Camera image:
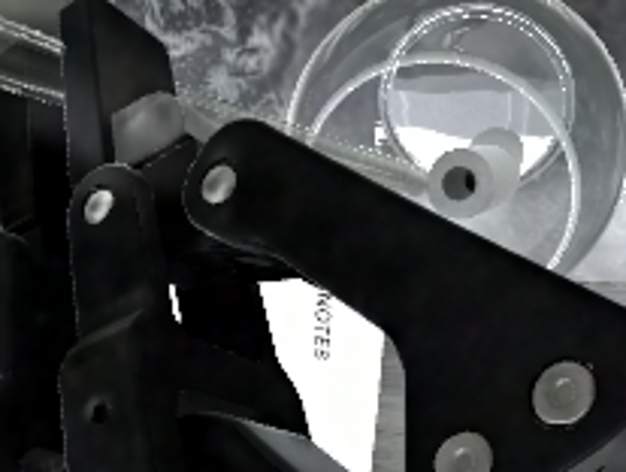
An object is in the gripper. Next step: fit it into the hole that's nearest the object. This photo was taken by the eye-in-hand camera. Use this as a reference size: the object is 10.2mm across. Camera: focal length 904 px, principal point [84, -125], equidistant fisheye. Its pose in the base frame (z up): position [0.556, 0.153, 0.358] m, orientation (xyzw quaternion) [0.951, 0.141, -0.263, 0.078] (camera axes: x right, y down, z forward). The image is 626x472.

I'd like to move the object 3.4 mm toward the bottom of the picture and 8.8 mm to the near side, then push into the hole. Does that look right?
No. Swing the object's back end 8 degrees toward the bottom of the picture, pivoting on its leading end. Then make that move, and push it straight in.
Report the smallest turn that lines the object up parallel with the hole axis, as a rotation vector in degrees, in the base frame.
[7, 3, 1]
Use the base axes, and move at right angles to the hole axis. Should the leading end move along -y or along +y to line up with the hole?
+y
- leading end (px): [415, 181]
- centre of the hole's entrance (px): [459, 183]
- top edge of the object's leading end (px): [414, 165]
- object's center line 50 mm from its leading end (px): [359, 165]
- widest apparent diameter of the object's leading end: 32 px
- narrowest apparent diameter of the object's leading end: 29 px
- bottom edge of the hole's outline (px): [461, 201]
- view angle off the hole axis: 17 degrees
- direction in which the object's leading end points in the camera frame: [0.62, 0.37, 0.69]
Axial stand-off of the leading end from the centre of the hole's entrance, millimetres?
Unclear from this far: about 0 to 30 mm. A closer look would settle it.
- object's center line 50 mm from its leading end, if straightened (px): [357, 189]
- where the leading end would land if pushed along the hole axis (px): [433, 178]
